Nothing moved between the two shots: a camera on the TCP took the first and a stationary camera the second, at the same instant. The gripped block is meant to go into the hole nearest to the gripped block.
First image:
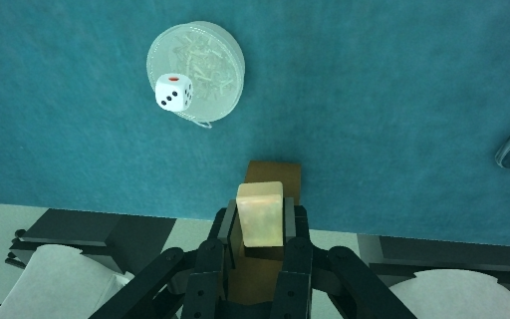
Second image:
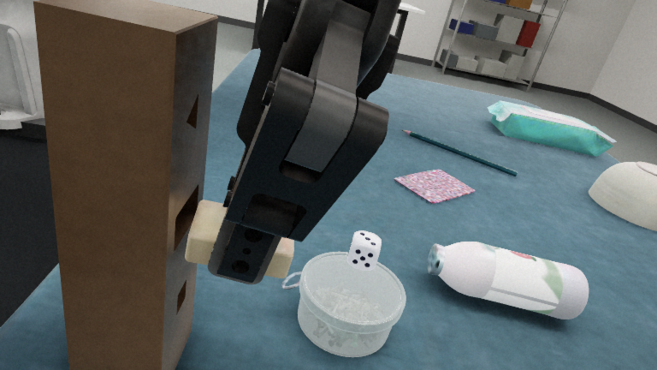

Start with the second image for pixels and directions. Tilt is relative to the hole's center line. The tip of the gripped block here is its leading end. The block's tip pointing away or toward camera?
toward
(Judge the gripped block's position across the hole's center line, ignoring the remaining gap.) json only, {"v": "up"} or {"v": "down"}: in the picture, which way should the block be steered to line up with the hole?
{"v": "up"}
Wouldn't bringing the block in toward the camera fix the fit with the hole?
Yes
